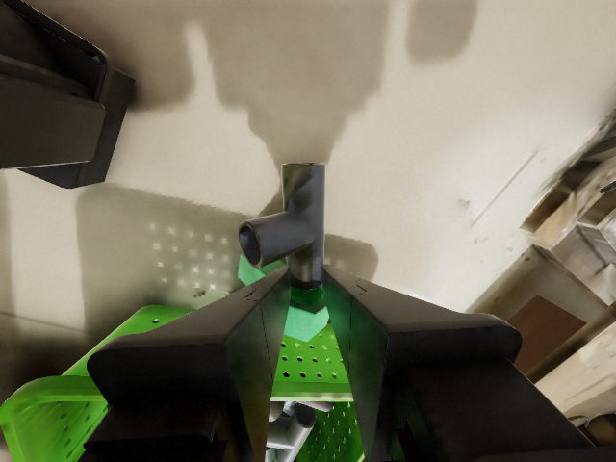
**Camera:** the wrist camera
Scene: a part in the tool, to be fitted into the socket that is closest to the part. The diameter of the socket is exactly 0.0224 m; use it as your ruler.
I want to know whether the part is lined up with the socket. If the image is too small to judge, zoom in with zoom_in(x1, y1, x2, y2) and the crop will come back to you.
zoom_in(210, 100, 410, 300)
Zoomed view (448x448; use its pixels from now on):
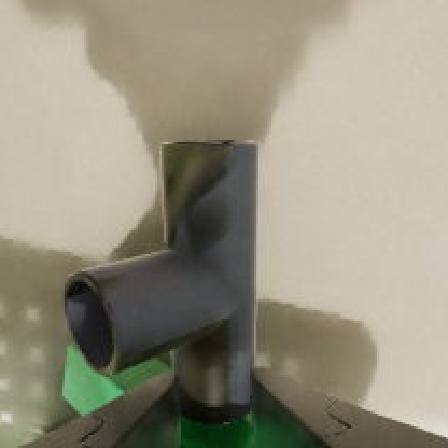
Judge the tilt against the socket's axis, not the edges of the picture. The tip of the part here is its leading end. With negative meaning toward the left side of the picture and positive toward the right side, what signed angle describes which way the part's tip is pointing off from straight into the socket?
+14°
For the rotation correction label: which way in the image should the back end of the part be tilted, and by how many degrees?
Right, 14°
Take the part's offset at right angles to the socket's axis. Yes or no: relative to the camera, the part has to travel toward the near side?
Yes
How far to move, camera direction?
4.6 mm toward the camera.
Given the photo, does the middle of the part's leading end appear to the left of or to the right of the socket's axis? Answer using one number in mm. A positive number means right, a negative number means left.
-0.9
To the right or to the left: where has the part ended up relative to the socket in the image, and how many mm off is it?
To the left, 0.9 mm
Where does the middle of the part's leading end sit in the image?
[214, 401]
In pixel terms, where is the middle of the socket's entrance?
[211, 427]
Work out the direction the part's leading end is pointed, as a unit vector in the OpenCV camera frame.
[0.02, 0.94, 0.35]
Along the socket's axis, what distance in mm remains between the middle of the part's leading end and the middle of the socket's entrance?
4.7 mm
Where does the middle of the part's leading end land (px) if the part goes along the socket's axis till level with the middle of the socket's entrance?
[211, 415]
